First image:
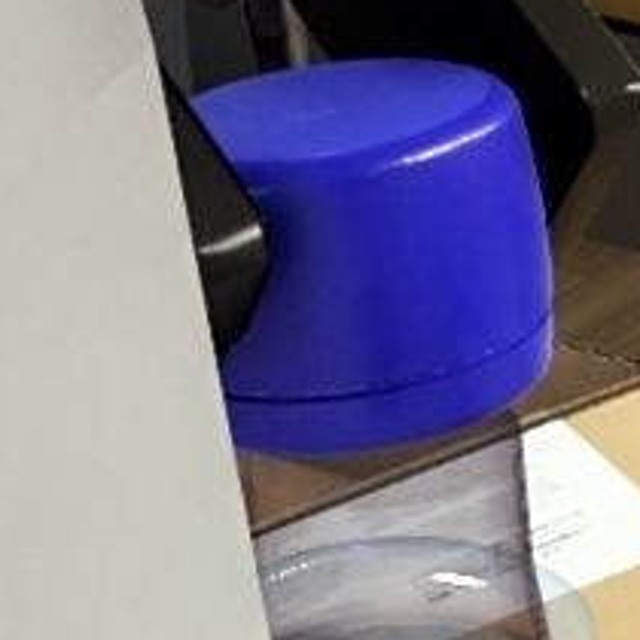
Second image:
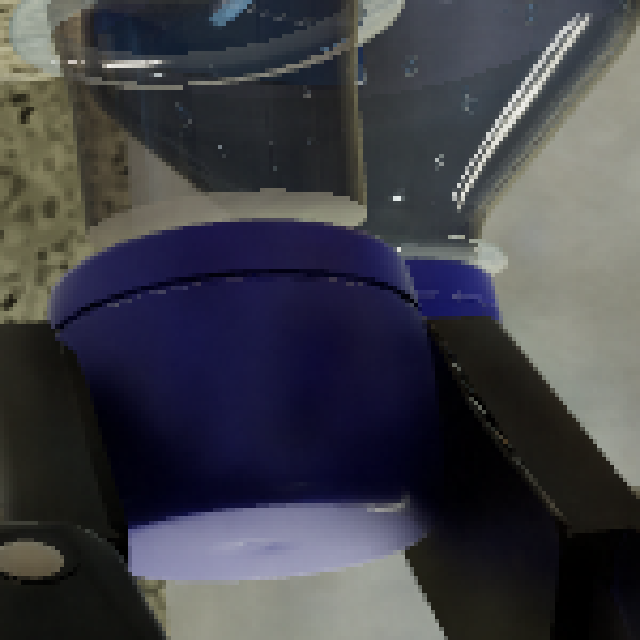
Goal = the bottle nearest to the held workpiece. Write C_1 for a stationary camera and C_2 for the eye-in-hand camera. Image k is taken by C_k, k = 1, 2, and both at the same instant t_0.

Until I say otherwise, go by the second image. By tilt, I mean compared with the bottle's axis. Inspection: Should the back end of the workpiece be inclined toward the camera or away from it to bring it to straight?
The back end should be inclined 7° away from the camera.

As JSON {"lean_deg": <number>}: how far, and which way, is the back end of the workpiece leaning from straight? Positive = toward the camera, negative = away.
{"lean_deg": 7}

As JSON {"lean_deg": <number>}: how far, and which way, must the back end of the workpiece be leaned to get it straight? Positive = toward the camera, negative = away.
{"lean_deg": -7}
